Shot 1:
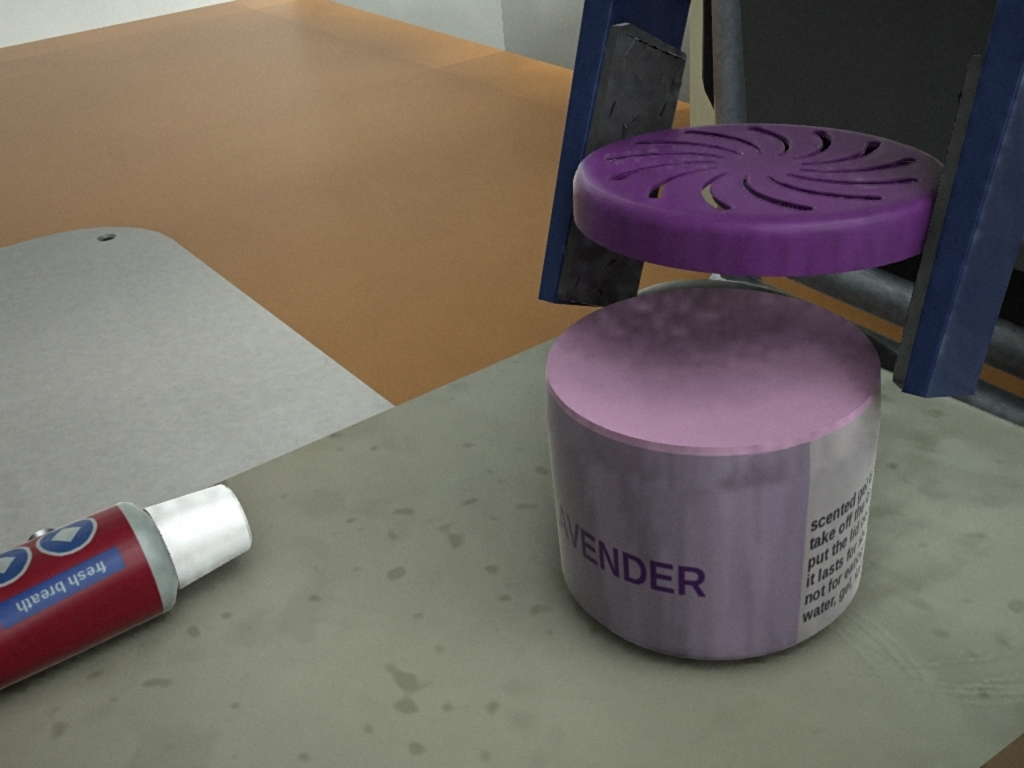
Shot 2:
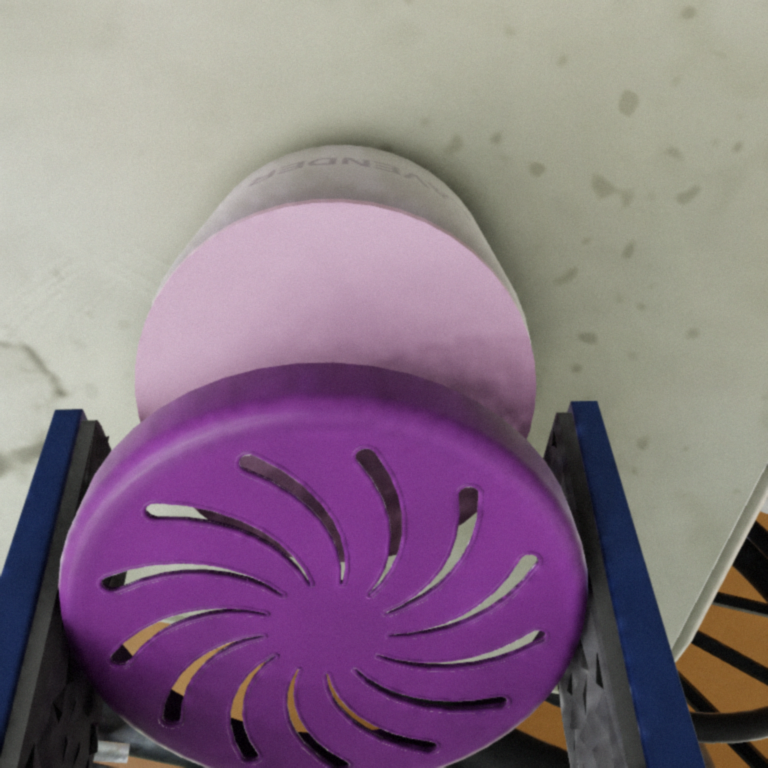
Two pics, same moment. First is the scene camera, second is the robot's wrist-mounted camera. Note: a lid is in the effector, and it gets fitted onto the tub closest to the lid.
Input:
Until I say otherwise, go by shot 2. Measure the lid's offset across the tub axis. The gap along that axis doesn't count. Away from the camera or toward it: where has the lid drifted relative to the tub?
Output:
Away from it
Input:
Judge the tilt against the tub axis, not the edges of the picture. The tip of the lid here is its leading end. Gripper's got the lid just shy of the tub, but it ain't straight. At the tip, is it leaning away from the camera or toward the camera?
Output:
Toward
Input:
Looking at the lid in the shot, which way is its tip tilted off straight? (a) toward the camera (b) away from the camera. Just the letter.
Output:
a
